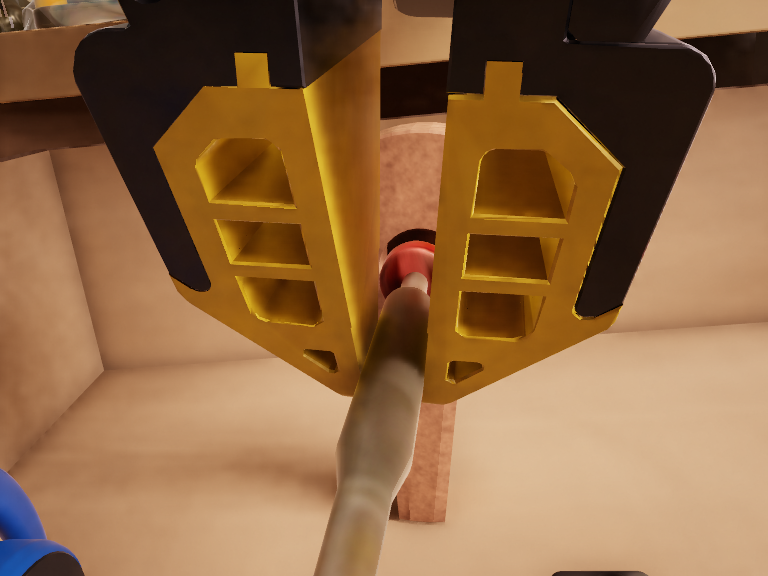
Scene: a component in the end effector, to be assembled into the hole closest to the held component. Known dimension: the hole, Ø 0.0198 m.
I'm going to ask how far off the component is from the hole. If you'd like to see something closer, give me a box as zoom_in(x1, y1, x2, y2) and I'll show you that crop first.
zoom_in(340, 170, 570, 400)
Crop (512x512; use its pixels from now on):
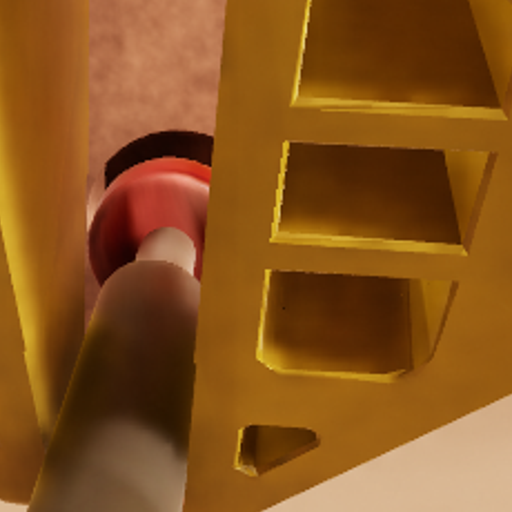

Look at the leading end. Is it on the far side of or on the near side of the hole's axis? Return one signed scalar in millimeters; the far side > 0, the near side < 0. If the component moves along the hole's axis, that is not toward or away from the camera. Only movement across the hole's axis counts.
-0.3

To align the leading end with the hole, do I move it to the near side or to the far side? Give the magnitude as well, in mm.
0.3 mm to the far side

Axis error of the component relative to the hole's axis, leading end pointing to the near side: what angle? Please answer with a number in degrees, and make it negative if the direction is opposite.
+2

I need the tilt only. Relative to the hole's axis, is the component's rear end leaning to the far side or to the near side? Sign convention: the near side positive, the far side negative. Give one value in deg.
-2

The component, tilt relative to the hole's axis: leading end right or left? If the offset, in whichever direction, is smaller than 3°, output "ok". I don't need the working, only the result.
ok
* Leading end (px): (172, 230)
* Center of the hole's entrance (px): (178, 220)
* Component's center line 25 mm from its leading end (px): (148, 330)
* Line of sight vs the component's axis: 21°
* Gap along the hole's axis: 4.5 mm
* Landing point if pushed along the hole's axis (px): (176, 217)
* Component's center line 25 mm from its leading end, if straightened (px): (148, 318)
